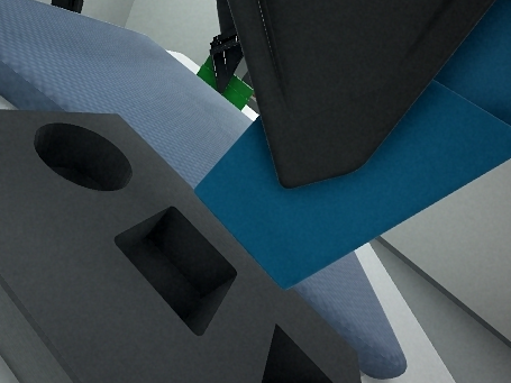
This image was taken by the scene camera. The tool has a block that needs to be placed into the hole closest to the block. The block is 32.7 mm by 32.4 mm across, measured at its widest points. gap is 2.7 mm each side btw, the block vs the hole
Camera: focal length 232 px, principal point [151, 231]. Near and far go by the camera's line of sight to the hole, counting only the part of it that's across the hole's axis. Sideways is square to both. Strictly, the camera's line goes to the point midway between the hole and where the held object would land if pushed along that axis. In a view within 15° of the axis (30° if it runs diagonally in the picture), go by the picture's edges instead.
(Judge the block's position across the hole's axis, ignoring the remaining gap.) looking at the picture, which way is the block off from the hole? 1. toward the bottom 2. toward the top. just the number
1
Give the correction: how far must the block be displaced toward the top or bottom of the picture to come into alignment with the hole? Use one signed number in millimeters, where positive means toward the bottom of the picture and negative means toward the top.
-6 mm
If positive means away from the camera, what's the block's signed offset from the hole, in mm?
+5 mm
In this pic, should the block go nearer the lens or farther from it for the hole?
Nearer
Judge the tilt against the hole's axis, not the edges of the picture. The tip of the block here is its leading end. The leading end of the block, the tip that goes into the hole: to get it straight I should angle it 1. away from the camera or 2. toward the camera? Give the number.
1
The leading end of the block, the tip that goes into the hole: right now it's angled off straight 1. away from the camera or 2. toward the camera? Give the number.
2
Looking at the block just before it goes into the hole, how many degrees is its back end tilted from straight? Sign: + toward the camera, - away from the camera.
-5°
